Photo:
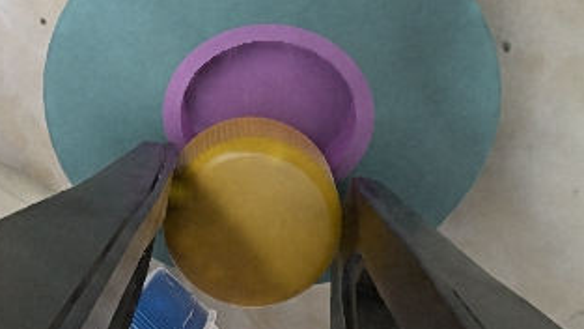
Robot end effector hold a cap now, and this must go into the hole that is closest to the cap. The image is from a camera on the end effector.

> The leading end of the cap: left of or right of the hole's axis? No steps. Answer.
Left
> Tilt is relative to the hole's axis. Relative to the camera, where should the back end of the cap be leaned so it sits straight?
Away from the camera
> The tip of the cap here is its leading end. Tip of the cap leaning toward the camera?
No
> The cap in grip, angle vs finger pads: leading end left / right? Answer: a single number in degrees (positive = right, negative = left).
-1.7
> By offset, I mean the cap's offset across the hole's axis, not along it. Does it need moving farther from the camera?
No.
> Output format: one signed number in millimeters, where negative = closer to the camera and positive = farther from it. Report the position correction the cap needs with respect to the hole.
-12.9
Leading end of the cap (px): (250,198)
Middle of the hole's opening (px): (267,120)
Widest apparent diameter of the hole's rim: 176 px
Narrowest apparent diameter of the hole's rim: 149 px
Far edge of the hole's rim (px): (266,191)
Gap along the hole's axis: 5.2 mm
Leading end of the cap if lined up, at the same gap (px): (267,137)
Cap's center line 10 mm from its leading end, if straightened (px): (249,239)
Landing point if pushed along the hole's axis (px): (250,179)
